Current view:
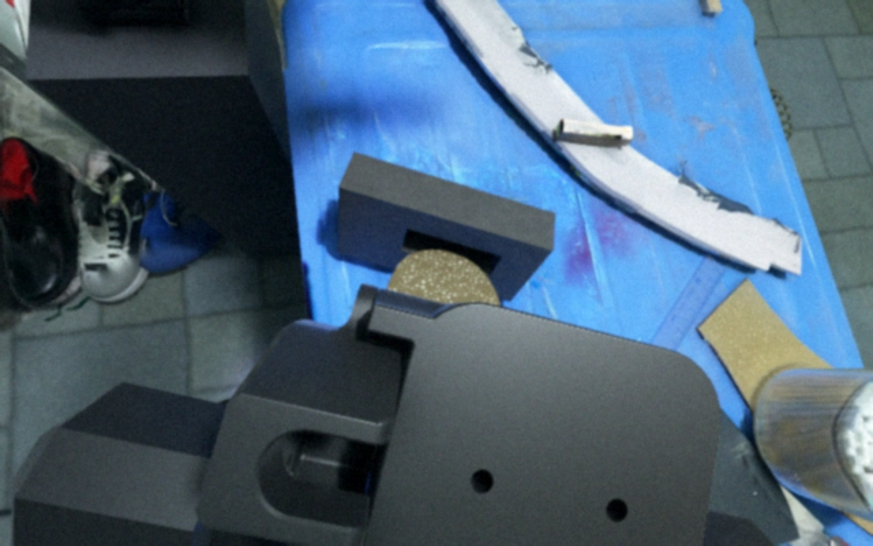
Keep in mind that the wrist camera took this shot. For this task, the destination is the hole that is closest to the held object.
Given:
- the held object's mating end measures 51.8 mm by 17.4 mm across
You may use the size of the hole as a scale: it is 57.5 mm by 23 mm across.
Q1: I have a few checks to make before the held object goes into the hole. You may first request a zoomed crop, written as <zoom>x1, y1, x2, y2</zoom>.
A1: <zoom>350, 200, 520, 370</zoom>
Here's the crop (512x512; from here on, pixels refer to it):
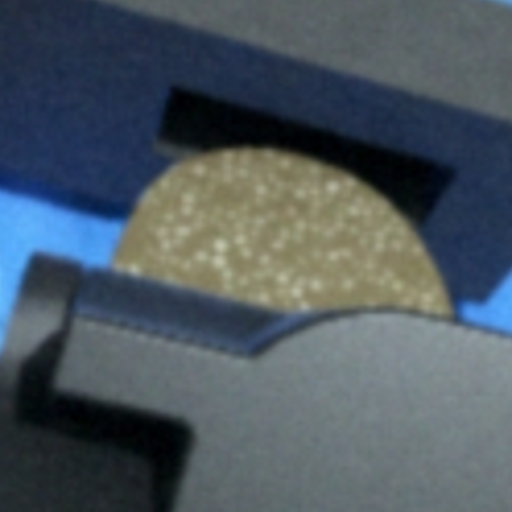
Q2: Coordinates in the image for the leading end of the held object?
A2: [295, 181]
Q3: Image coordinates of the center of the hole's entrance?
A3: [300, 160]
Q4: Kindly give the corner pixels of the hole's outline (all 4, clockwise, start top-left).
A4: [167, 84], [460, 169], [420, 229], [149, 152]
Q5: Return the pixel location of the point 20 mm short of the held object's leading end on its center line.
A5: [278, 263]
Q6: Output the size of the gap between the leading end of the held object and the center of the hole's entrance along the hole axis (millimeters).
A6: 3.9 mm
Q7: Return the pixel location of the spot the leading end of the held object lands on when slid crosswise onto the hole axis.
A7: [297, 176]
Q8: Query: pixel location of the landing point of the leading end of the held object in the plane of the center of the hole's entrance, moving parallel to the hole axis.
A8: [298, 165]
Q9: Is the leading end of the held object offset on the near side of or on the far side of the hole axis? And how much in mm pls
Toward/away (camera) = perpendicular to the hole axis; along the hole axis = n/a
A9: far side, 1.6 mm
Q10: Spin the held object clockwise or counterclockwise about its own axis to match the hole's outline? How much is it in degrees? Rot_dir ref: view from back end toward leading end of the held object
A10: 0°
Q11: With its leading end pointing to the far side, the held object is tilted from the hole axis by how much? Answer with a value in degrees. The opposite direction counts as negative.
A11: 4
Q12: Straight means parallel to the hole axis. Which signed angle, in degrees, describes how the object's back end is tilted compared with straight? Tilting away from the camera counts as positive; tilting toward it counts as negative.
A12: -4°
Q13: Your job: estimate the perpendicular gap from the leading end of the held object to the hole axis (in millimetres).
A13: 1.6 mm
